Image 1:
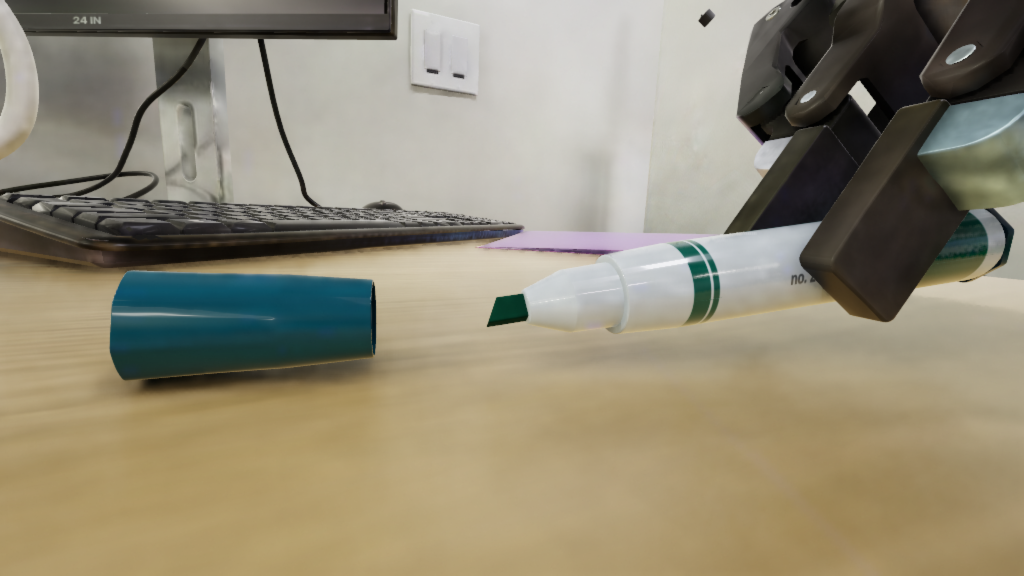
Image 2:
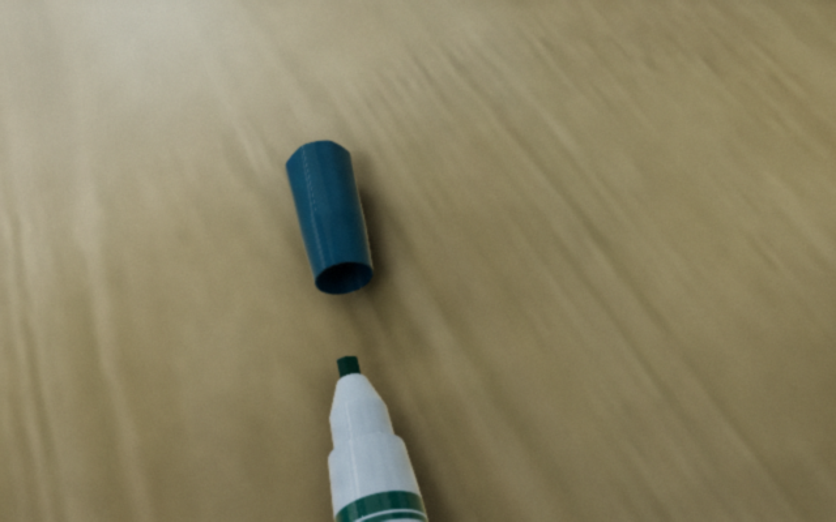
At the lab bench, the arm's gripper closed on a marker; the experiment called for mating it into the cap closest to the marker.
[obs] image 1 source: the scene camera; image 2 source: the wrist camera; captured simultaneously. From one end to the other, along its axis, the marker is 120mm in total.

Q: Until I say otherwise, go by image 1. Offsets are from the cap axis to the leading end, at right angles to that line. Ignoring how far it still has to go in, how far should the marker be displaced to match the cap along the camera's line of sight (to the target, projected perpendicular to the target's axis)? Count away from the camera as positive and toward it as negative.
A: +3.7 mm
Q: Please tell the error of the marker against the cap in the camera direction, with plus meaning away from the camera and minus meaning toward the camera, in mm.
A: -3.7 mm
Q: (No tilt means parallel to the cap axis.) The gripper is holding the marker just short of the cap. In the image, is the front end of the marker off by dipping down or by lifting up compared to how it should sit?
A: down
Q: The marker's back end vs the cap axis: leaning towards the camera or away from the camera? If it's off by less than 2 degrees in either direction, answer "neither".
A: neither
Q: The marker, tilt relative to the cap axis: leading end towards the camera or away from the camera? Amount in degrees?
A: 1 degree away
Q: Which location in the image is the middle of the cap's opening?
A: (373, 318)
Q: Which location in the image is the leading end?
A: (485, 318)
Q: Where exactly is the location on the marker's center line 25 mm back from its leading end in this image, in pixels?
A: (611, 298)
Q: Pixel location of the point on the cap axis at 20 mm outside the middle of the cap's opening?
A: (484, 315)
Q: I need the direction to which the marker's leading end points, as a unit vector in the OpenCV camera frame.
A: [-0.96, 0.13, -0.24]
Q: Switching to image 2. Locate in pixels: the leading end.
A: (344, 355)
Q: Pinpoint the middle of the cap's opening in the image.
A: (344, 278)
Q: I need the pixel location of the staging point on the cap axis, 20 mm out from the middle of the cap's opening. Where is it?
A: (361, 353)
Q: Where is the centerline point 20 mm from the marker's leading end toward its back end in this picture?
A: (360, 435)
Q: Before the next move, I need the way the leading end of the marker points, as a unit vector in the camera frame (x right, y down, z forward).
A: [-0.23, -0.74, 0.63]
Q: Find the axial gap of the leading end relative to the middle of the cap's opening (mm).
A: 19.4
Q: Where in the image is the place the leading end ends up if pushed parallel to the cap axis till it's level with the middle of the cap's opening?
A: (328, 282)
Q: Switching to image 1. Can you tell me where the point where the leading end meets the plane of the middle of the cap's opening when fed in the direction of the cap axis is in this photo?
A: (372, 321)
